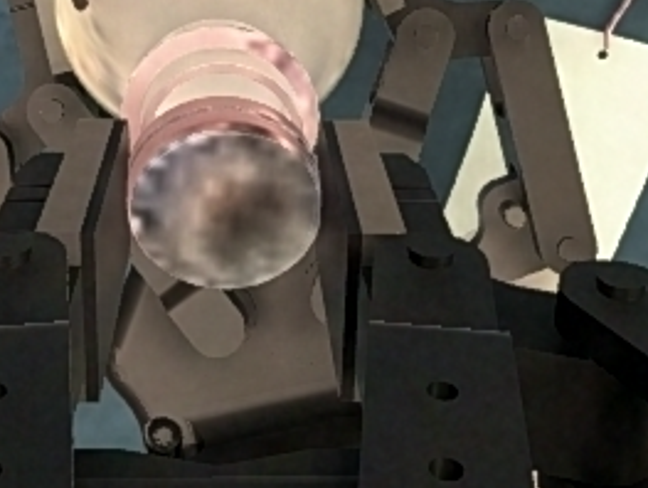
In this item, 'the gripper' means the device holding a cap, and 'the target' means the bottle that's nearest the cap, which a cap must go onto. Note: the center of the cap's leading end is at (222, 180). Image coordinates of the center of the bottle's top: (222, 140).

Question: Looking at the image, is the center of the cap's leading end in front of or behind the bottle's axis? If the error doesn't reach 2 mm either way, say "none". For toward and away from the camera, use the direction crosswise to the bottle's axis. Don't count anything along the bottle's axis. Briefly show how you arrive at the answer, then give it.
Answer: Leading end at (222, 180), bottle at (222, 140)
Gap along the axis ≈ 5.5 mm
Pushed straight on, it lands at (223, 163)
Its miss has a component of 23.2 px away from the viewer
Scale that way ≈ 6.0 px/mm
Offset = 23.2 / 6.0 = 3.9 mm
Answer: Behind
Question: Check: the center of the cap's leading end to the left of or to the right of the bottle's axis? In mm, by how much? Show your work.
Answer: Leading end at (222, 180), bottle at (222, 140)
Gap along the axis ≈ 5.5 mm
Pushed straight on, it lands at (223, 163)
Its miss has a component of 1.8 px to the right
Scale that way ≈ 6.61 px/mm
Offset = 1.8 / 6.61 = 0.3 mm
Answer: 0.3 mm right
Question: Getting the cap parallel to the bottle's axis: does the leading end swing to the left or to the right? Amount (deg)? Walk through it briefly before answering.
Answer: Leading end at (222, 180)
10 mm back along its center line: (221, 218)
If it were straight, that would be at (221, 213)
The difference has a component of 0.4 px to the right
At about 7.22 px/mm, that's 0.4 / 7.22 = 0.1 mm
Its back end leans asin(0.1 / 10) = 1° that way, so its leading end points to the left
Answer: 1° right
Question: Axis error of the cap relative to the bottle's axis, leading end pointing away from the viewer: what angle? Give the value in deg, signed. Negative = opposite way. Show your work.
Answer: If it were straight, the cap would be seen about 27° from end-on
It's seen about 32° from end-on
Its back end leans 32 - 27 = 5° away from the viewer, so its leading end points toward the viewer
Answer: -5
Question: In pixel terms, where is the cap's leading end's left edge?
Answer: (125, 177)
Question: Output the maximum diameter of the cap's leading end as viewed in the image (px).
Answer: 193
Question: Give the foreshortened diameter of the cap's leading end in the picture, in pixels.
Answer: 164
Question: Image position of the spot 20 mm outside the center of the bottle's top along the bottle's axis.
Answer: (219, 203)
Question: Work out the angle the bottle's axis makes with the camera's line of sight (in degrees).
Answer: 25
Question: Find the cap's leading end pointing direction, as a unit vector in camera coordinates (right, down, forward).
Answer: [-0.03, -0.41, 0.91]
